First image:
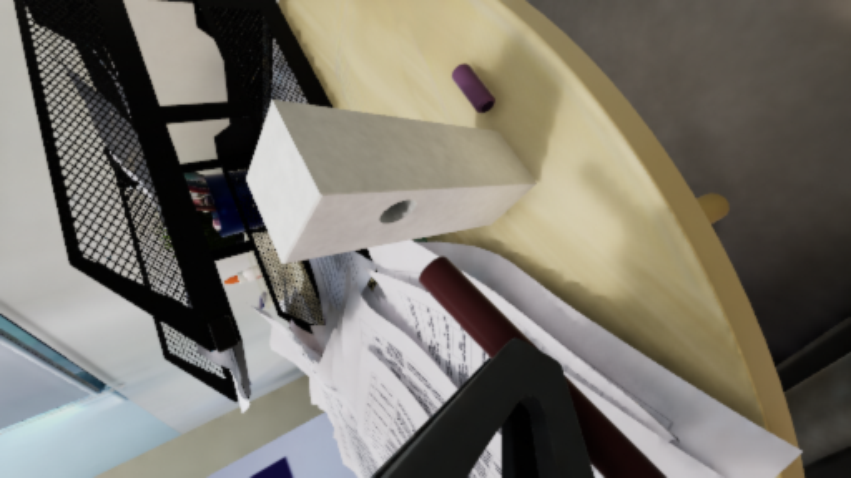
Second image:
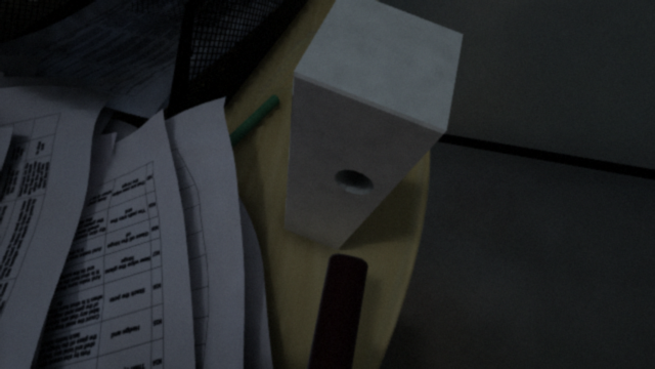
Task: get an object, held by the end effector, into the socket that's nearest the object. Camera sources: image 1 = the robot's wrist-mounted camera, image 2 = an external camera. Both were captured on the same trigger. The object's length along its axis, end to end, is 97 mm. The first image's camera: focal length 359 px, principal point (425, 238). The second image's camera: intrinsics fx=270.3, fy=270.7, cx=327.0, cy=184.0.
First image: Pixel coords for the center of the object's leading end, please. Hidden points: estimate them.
(429, 266)
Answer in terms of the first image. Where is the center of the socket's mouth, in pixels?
(398, 211)
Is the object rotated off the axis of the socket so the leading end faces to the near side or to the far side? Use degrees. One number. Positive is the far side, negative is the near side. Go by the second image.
-12
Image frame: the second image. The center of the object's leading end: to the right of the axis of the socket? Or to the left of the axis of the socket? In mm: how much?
5.3 mm right
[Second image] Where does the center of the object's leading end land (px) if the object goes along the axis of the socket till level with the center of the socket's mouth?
(372, 181)
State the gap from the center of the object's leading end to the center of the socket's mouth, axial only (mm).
24.1
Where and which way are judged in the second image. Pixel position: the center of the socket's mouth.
(353, 182)
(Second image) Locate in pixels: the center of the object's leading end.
(349, 256)
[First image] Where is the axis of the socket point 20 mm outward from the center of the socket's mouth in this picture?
(426, 260)
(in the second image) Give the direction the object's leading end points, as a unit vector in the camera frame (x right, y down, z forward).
[0.20, -0.94, 0.28]
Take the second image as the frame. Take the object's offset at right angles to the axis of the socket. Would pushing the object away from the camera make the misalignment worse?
No
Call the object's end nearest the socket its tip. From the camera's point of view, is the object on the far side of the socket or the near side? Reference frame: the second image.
The near side
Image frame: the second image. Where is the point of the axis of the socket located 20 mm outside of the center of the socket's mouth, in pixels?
(334, 240)
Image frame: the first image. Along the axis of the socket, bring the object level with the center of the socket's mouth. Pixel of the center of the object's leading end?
(393, 204)
